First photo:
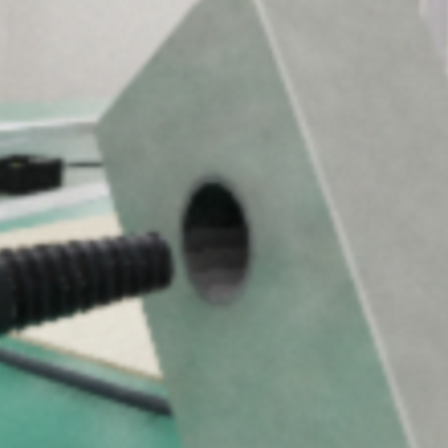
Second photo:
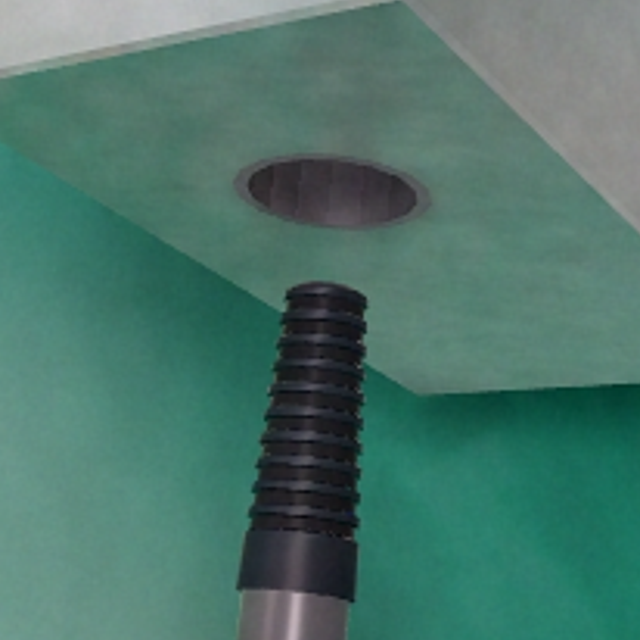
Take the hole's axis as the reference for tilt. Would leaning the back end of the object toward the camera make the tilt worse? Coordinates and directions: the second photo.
No

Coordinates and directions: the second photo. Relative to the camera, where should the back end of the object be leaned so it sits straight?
Toward the camera

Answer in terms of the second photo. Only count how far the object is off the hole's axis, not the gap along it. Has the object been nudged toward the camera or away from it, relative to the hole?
Away from it
